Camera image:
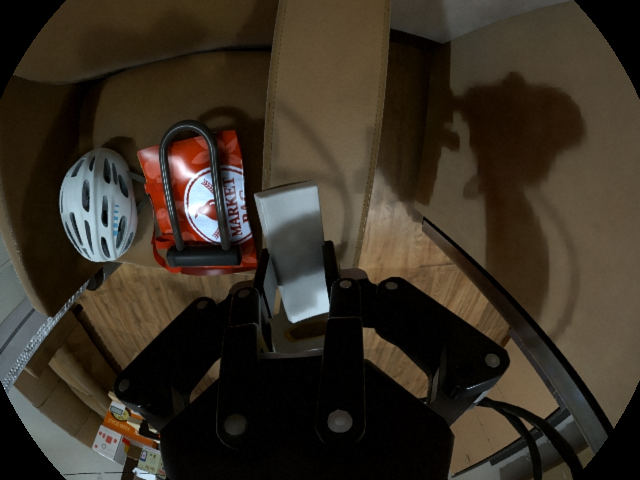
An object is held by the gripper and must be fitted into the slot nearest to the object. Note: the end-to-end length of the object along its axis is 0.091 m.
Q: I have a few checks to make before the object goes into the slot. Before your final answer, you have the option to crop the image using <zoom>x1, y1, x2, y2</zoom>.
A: <zoom>210, 130, 440, 360</zoom>
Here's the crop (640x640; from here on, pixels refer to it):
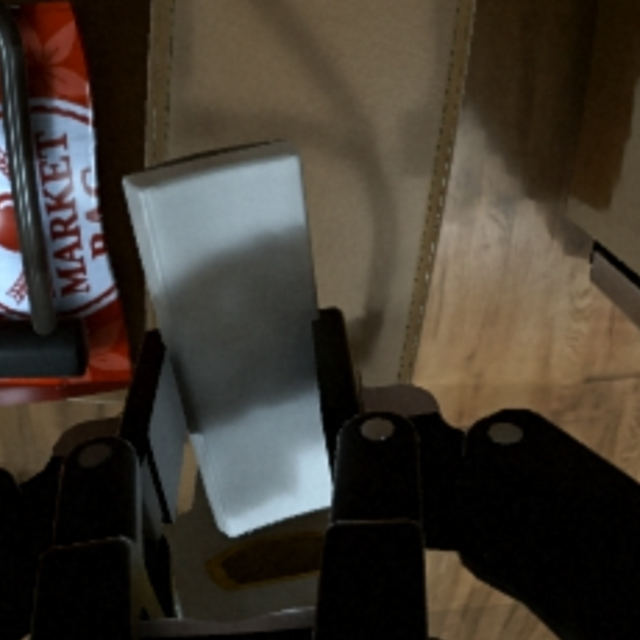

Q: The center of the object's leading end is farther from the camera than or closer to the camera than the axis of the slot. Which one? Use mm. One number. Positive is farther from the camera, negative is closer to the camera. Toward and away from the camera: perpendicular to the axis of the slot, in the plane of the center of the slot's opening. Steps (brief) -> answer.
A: Leading end at (279, 512), slot at (287, 556)
Gap along the axis ≈ 17.1 mm
Pushed straight in, it lands at (275, 558)
Its miss has a component of 3.1 px closer to the camera
Scale that way ≈ 2.72 px/mm
Offset = 3.1 / 2.72 = 1.1 mm
Final answer: -1.1

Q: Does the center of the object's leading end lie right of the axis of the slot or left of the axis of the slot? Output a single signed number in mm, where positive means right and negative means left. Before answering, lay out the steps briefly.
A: Leading end at (279, 512), slot at (287, 556)
Gap along the axis ≈ 17.1 mm
Pushed straight in, it lands at (275, 558)
Its miss has a component of 11.7 px left
Scale that way ≈ 3.79 px/mm
Offset = 11.7 / 3.79 = 3.1 mm
Final answer: -3.1

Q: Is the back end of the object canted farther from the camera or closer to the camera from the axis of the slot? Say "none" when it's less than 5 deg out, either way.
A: closer

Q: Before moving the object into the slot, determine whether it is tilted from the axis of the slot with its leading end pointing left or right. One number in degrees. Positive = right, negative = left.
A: 11

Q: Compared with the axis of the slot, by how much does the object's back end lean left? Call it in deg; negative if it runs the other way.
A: 11
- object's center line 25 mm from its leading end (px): (264, 440)
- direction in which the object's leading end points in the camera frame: [0.11, 0.85, 0.52]
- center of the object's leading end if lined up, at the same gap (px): (292, 511)
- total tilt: 13 deg
